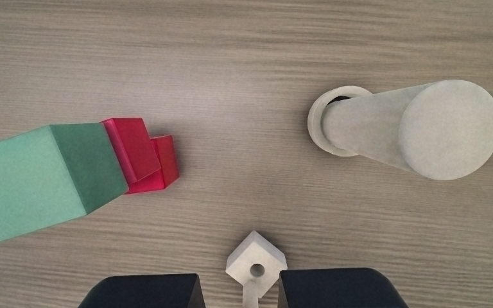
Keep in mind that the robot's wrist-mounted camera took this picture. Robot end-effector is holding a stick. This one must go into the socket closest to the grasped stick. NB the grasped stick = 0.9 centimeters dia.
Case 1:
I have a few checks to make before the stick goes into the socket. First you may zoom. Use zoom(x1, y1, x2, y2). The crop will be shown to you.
zoom(200, 208, 300, 308)
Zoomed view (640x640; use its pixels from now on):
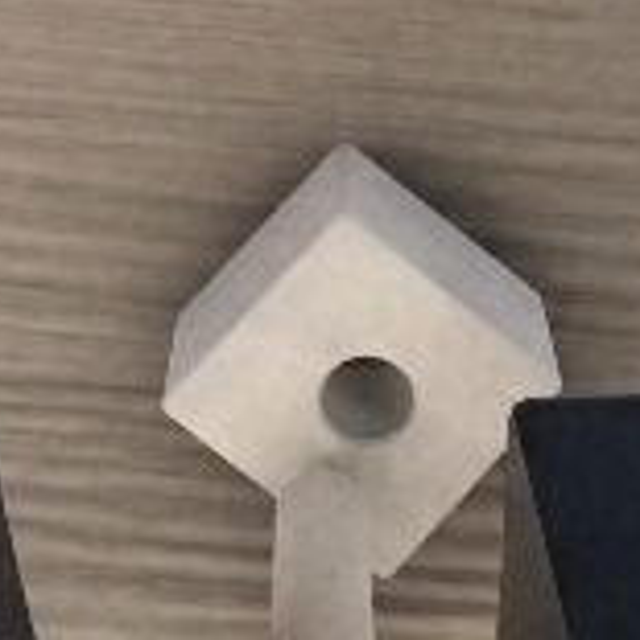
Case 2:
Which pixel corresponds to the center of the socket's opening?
(367, 403)
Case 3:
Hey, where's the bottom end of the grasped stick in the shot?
(321, 508)
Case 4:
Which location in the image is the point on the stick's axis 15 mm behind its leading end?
(322, 613)
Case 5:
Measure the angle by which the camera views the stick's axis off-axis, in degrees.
34°
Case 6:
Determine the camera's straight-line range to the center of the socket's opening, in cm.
17.8 cm
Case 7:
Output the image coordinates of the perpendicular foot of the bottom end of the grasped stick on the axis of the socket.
(367, 423)
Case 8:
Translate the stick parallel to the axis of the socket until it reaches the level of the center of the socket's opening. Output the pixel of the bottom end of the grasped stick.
(321, 487)
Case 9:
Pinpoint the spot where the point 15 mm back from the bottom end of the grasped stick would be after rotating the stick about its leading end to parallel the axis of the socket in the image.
(319, 620)
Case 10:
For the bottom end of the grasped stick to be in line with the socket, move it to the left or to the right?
right
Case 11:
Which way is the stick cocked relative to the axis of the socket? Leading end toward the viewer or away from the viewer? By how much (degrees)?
away, 2°
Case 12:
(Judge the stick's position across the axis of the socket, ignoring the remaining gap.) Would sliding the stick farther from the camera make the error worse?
Yes
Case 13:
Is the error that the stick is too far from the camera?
Yes
